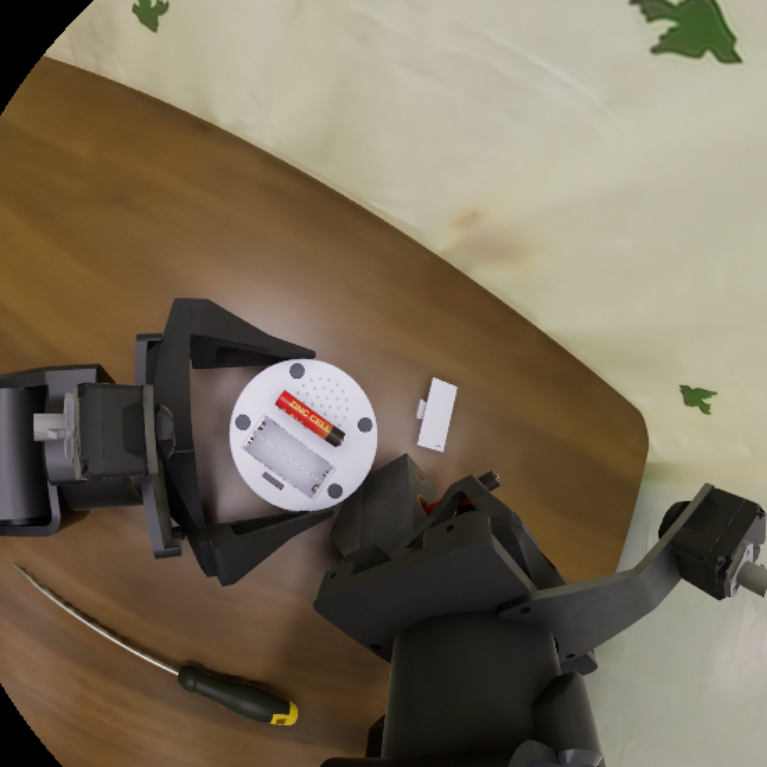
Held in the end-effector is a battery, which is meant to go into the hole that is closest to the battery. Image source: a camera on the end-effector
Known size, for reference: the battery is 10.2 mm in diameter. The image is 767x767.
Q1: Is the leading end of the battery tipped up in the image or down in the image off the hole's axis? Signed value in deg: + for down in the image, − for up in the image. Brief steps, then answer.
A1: Leading end at (429, 514)
30 mm back along its center line: (475, 489)
If it were straight, that would be at (475, 489)
The difference has a component of 0.1 px down in the image
At about 1.82 px/mm, that's 0.1 / 1.82 = 0.1 mm
Its back end leans asin(0.1 / 30) = 0° that way
Answer: 0
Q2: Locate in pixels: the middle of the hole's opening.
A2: (425, 505)
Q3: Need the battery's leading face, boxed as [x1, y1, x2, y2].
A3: [424, 506, 434, 522]
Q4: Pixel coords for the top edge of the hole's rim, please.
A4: (419, 496)
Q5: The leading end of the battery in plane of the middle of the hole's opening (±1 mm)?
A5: yes
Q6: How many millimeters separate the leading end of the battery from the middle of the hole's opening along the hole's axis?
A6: 0.4 mm
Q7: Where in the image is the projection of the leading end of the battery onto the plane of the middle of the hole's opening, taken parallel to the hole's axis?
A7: (429, 514)
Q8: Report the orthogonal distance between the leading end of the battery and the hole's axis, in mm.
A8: 5.8
